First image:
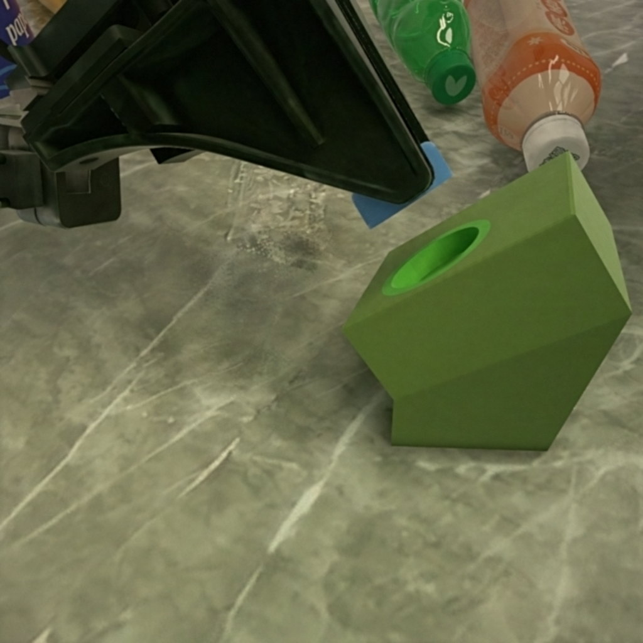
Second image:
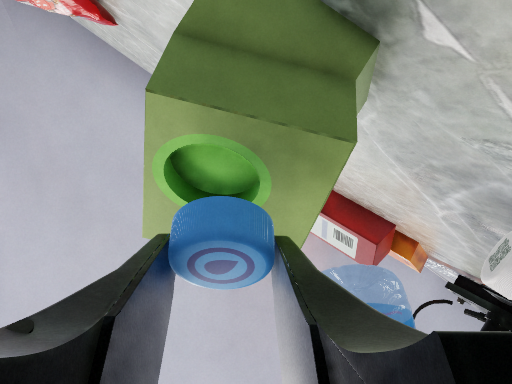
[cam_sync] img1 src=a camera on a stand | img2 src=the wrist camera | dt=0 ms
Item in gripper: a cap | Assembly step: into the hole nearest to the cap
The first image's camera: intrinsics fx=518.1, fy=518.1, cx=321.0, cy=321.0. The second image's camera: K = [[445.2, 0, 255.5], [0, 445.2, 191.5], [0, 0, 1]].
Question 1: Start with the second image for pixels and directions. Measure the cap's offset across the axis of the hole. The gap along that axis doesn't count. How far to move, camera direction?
1 mm toward the camera.

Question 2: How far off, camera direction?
1 mm too far from the camera.

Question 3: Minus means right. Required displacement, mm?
8 mm

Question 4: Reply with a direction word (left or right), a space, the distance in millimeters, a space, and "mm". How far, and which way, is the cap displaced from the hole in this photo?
right 8 mm

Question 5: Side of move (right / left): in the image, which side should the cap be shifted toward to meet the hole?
Left

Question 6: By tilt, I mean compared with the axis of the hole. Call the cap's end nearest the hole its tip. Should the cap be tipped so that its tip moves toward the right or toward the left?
Its tip should move toward the right.

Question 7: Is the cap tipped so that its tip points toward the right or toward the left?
Its tip points toward the left.
